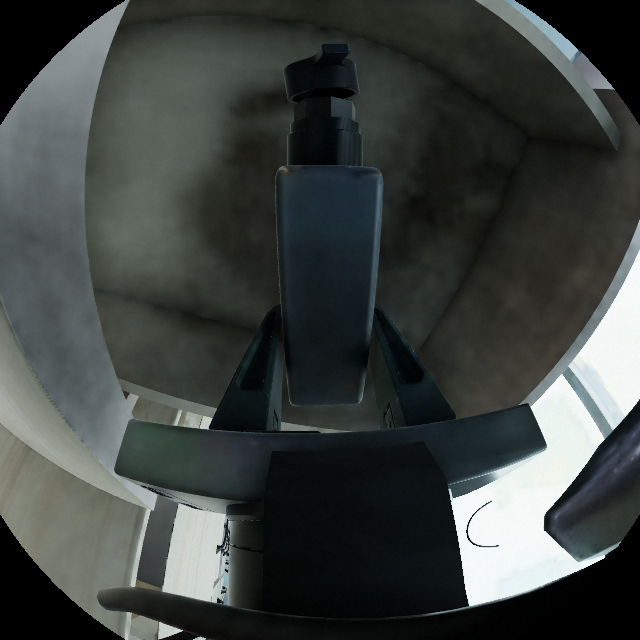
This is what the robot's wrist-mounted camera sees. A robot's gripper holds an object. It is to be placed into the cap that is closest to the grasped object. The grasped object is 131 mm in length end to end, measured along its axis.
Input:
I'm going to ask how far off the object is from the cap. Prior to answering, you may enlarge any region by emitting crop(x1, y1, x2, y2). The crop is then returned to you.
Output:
crop(250, 60, 490, 300)
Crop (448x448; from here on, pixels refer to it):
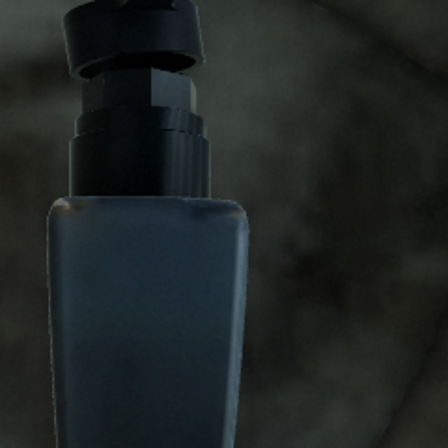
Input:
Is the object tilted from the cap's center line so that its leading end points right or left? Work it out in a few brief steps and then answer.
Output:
Leading end at x=140, y=85
50 mm back along its center line: x=139, y=295
If it were straight, that would be at x=165, y=290
The difference has a component of 25.6 px left
At about 4.28 px/mm, that's 25.6 / 4.28 = 6.0 mm
Its rear end leans asin(6.0 / 50) = 7° that way, so its leading end points right
Answer: Right
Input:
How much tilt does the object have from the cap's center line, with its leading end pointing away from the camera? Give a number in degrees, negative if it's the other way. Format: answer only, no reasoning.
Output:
+7
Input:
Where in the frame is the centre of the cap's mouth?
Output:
x=137, y=67
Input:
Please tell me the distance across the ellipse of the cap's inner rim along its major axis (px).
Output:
117
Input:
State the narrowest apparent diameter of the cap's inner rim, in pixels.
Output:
25
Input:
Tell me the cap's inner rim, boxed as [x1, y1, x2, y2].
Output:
[79, 52, 196, 80]
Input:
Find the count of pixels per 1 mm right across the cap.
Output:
4.4
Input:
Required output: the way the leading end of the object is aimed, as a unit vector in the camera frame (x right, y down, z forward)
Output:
[0.00, -0.88, -0.48]
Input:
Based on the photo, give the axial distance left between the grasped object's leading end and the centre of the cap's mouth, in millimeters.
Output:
5.7
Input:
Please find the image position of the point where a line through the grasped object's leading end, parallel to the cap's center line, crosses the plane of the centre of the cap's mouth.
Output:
x=137, y=63
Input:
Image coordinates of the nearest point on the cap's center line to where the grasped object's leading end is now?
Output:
x=140, y=89
